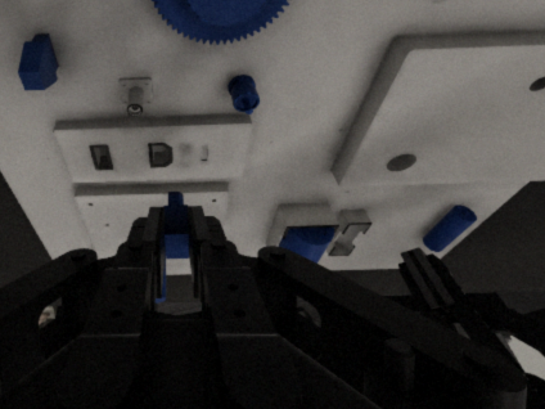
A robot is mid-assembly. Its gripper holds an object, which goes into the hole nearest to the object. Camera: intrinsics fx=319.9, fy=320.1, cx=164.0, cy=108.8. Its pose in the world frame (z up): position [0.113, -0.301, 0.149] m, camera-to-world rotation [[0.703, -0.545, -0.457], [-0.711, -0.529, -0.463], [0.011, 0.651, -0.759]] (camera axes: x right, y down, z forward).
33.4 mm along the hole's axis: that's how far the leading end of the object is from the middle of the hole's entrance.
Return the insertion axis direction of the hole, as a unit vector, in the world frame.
[0.00, 0.00, -1.00]
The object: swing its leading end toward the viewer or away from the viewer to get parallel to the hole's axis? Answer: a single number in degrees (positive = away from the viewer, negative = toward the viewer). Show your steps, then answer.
Leading end at (176,201)
20 mm back along its center line: (177,234)
If it were straight, that would be at (177,236)
The difference has a component of 1.5 px toward the viewer
At about 1.01 px/mm, that's 1.5 / 1.01 = 1.5 mm
Its rear end leans asin(1.5 / 20) = 4° that way, so its leading end points away from the viewer
=> -4
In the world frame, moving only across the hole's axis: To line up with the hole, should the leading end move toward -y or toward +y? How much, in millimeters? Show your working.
Move to the right ≈ -8.4 mm, along [0.72, -0.70, 0.00]
Move away from the viewer ≈ 0.2 mm, along [-0.70, -0.72, 0.00]
y: -8.4 × -0.7 + 0.2 × -0.72 = 5.7 mm
=> +y, 5.7 mm
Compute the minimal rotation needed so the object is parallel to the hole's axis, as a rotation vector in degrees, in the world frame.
[4, -2, 0]
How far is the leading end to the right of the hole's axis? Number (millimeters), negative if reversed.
+8.4
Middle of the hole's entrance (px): (160,155)
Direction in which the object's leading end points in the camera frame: [0.01, -0.59, 0.81]
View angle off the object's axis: 52°
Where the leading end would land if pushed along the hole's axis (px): (174,155)
